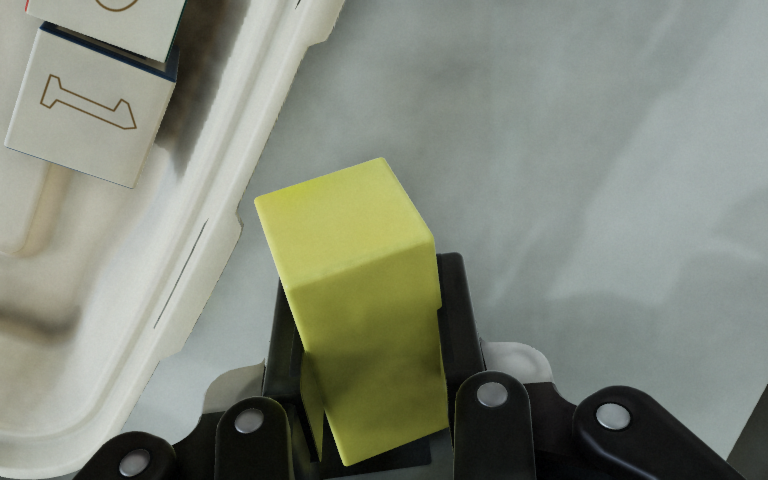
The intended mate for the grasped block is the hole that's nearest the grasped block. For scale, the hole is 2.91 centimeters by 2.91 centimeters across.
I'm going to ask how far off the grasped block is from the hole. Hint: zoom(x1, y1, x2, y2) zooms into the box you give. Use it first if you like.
zoom(150, 10, 620, 480)
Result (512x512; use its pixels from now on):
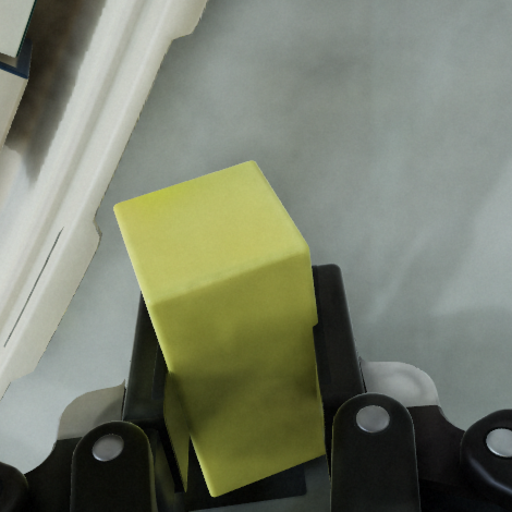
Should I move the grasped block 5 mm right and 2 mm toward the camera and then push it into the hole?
No. That move goes the wrong way. Roll the grasped block 15° clockwise, as seen from its back end. Shift the grasped block 5 mm left and 2 mm toward the camera. Then guide it straight in.
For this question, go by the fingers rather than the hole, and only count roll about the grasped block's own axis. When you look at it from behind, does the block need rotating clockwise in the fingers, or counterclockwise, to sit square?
clockwise
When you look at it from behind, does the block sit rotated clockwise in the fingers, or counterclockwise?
counterclockwise
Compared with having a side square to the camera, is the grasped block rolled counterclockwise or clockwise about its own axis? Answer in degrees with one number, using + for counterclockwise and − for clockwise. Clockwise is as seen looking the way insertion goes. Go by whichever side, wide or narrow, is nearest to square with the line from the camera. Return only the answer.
8
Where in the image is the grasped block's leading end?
(252, 425)
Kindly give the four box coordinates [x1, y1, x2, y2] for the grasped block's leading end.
[177, 360, 335, 500]
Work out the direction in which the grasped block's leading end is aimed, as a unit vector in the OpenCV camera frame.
[0.13, 0.73, 0.67]
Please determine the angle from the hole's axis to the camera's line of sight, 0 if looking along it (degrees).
35°
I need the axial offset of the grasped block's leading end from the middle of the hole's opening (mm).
4 mm
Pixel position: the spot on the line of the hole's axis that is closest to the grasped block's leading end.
(232, 436)
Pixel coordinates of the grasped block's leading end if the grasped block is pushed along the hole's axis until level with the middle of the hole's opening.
(254, 434)
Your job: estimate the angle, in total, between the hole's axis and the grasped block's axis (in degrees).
1°
